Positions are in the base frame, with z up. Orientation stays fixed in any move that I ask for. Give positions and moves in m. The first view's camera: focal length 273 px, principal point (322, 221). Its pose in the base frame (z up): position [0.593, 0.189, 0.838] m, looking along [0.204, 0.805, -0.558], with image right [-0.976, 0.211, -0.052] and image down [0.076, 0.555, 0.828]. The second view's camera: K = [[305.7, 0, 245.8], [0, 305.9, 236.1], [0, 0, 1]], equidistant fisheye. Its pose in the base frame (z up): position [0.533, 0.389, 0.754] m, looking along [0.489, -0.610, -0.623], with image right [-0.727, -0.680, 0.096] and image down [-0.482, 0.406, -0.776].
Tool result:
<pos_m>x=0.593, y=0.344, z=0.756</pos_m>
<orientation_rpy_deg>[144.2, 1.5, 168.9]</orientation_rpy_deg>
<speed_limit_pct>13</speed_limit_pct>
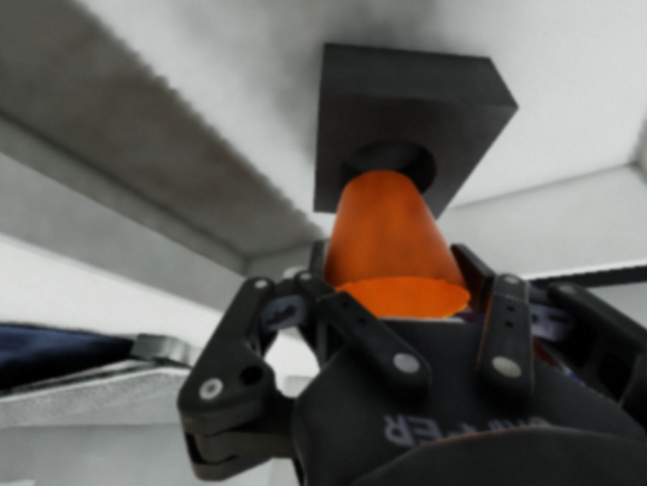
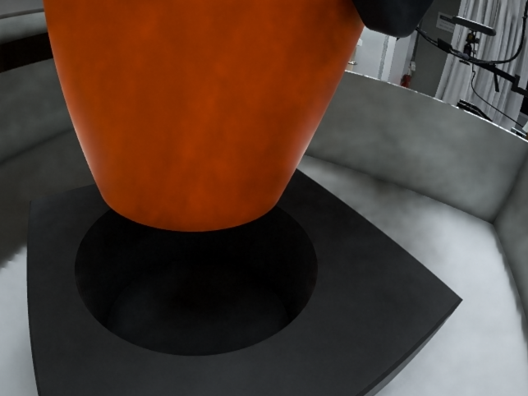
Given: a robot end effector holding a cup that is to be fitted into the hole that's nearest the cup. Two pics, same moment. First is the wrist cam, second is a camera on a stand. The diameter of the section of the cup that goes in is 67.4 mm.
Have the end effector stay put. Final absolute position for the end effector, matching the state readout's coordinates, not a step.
x=0.593, y=0.344, z=0.756
